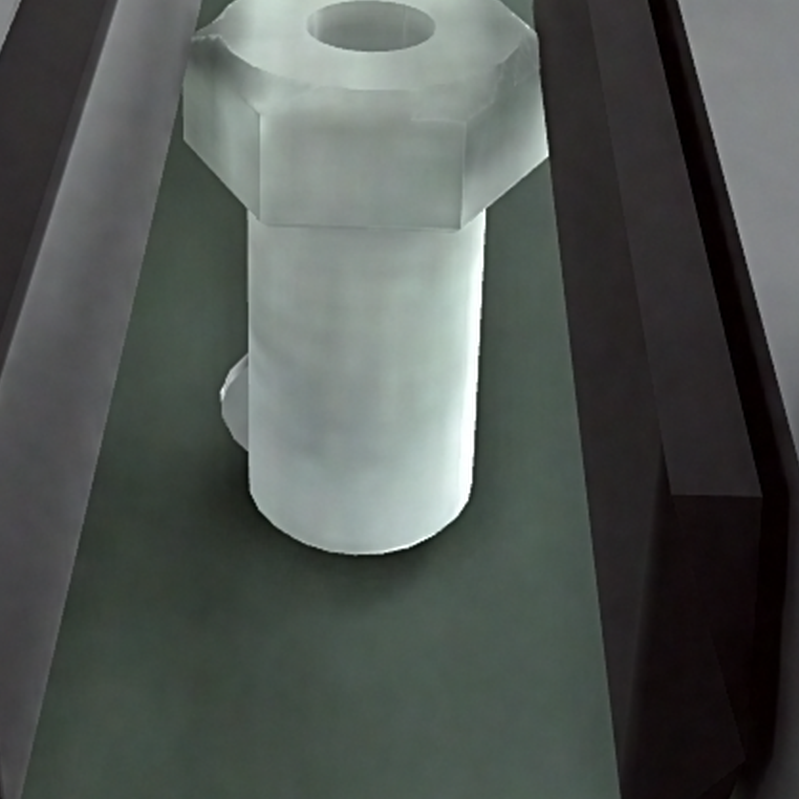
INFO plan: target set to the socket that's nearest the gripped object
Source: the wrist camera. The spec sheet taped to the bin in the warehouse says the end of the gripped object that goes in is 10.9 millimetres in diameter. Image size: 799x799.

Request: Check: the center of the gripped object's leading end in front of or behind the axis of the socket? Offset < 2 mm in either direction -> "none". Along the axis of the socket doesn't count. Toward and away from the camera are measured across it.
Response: In front
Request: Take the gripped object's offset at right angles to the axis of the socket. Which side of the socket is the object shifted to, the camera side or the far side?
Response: The camera side, 8 mm.
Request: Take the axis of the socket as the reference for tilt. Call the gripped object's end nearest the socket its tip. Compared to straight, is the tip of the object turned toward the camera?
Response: Yes
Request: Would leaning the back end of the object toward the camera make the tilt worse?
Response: No
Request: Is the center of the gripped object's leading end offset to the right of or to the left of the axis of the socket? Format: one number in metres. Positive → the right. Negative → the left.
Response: +0.002
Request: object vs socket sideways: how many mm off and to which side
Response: 2 mm, right
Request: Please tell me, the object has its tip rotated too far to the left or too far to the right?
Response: Too far to the right.
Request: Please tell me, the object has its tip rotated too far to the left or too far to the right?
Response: Too far to the right.
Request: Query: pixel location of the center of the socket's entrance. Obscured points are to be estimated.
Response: (326, 404)
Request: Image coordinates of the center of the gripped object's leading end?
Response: (360, 488)
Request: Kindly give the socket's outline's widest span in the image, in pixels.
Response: 210
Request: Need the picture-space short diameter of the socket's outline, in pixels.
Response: 146
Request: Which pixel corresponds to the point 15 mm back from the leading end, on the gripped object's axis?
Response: (366, 223)
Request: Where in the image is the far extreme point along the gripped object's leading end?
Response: (368, 422)
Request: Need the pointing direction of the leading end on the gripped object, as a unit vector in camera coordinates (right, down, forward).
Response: [-0.03, 0.92, 0.38]
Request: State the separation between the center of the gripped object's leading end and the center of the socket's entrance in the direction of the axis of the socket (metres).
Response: 0.002
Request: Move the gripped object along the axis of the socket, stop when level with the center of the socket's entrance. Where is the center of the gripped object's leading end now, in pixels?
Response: (356, 517)
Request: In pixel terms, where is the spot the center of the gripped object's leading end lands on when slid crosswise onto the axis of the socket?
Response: (329, 377)
